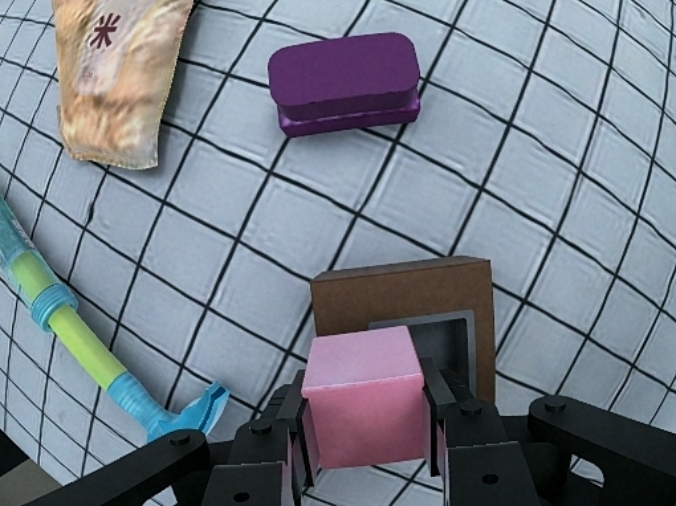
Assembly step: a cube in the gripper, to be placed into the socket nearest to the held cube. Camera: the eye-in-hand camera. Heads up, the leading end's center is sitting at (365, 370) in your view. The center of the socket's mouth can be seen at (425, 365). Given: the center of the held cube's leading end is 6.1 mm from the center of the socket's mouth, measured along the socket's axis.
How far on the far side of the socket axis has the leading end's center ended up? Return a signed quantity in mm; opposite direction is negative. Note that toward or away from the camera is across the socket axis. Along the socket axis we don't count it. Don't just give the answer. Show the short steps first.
Leading end at (365, 370), socket at (425, 365)
Gap along the axis ≈ 6.1 mm
Pushed straight in, it lands at (365, 364)
Its miss has a component of 15.2 px closer to the camera
Scale that way ≈ 2.47 px/mm
Offset = 15.2 / 2.47 = 6.2 mm
=> -6.2
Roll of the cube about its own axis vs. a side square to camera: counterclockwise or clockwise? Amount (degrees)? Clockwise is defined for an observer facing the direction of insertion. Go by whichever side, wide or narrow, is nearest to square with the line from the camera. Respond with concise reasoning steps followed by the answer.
Across its leading end, its midline runs from (320, 375) to (411, 363)
Square to the camera, that would run from (319, 372) to (411, 366)
So it's rolled about 4° counterclockwise
=> 4° counterclockwise
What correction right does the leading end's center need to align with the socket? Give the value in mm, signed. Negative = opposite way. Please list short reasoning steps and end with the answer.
Leading end at (365, 370), socket at (425, 365)
Gap along the axis ≈ 6.1 mm
Pushed straight in, it lands at (365, 364)
Its miss has a component of 58.3 px left
Scale that way ≈ 2.68 px/mm
Offset = 58.3 / 2.68 = 21.8 mm
=> 21.8
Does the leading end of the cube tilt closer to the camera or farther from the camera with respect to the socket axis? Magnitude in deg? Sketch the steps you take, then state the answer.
Leading end at (365, 370)
30 mm back along its center line: (368, 423)
If it were straight, that would be at (365, 406)
The difference has a component of 17.7 px farther from the camera
At about 3.06 px/mm, that's 17.7 / 3.06 = 5.8 mm
Its rear end leans asin(5.8 / 30) = 11° that way, so its leading end points closer to the camera
=> 11° closer
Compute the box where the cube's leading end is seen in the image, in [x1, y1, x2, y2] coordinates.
[312, 323, 413, 409]
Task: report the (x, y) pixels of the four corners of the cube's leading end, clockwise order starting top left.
(312, 336), (407, 323), (413, 398), (327, 409)
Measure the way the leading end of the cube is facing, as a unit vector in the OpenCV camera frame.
[0.06, -0.24, 0.97]
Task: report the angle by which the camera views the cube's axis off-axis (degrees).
32
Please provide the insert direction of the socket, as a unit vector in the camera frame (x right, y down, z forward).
[0.10, -0.05, 0.99]
